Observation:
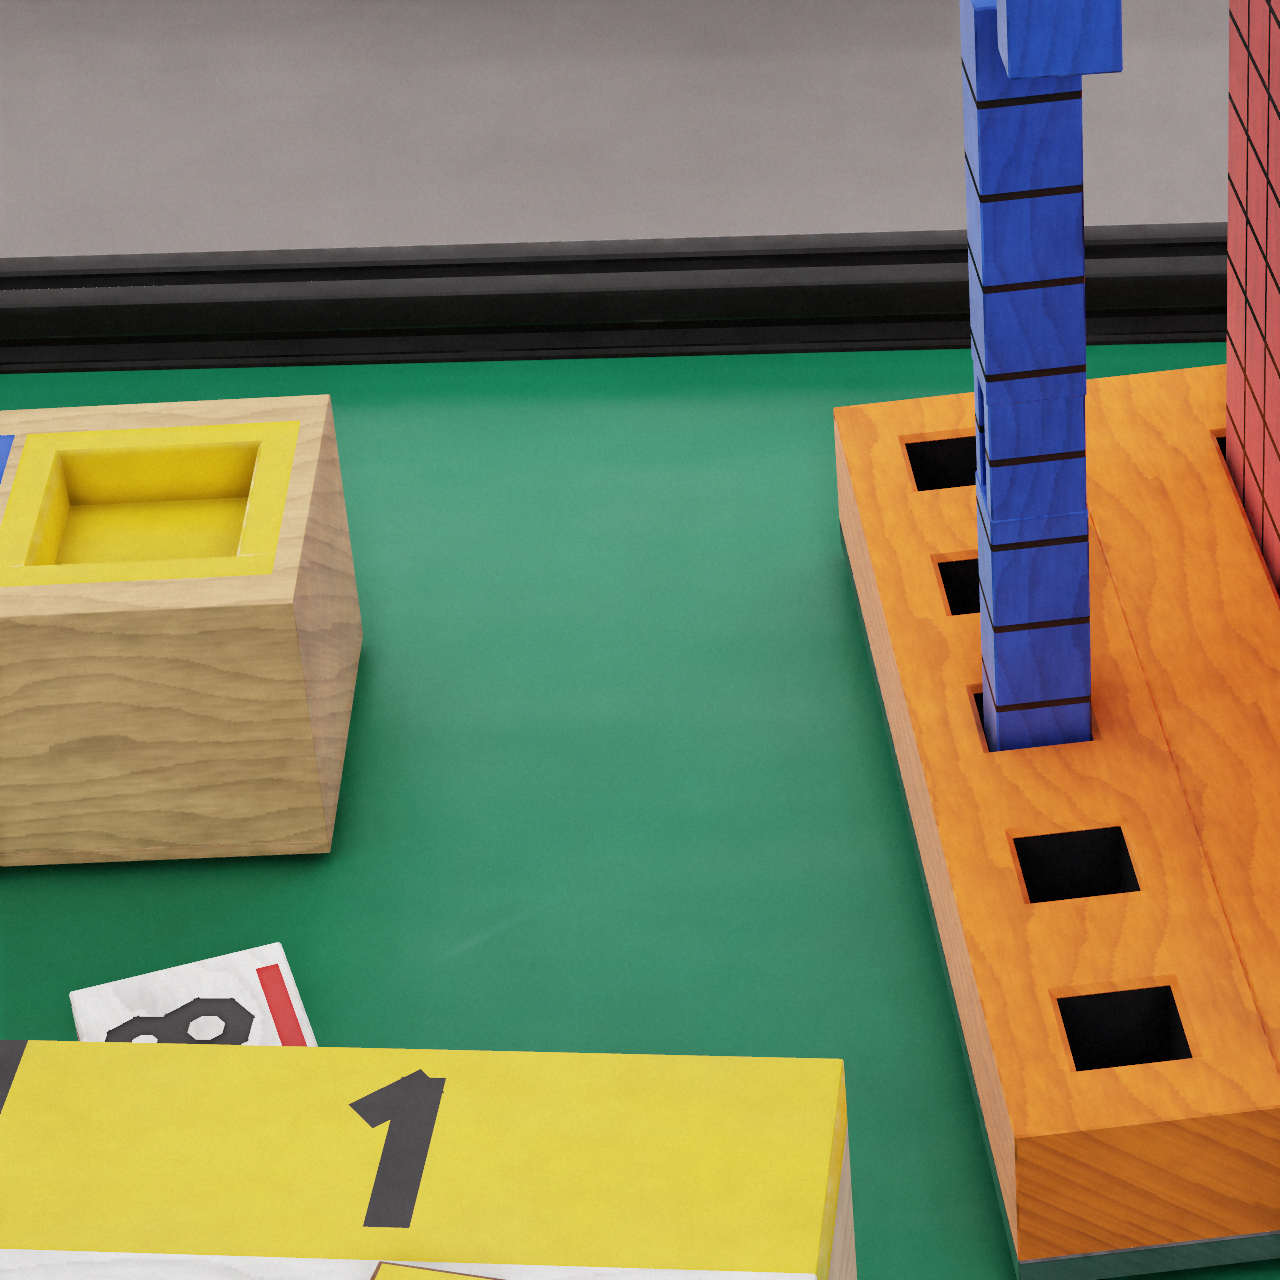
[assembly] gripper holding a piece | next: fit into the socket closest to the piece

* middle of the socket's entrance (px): (1076, 859)
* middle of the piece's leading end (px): (1059, 60)
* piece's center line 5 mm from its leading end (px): (1058, 21)
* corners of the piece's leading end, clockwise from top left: (997, 49), (1109, 41), (1123, 72), (1008, 80)
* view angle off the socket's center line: 52.2°

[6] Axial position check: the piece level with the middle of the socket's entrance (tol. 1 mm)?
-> no
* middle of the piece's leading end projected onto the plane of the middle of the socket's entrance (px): (1074, 847)

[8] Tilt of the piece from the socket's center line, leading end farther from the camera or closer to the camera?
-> closer

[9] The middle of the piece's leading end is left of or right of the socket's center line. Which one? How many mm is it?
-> left, 0.2 mm

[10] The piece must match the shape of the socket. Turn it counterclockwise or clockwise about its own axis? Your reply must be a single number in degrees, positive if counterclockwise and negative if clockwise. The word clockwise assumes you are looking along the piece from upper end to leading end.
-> 3.7

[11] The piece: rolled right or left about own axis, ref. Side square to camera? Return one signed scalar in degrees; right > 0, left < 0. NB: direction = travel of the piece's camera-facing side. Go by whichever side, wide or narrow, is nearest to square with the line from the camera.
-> 5.8

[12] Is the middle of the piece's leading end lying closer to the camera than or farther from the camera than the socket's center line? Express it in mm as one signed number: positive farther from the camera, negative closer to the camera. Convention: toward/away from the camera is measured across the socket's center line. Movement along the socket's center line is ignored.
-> 2.8

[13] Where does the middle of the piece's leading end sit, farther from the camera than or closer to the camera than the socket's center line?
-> farther
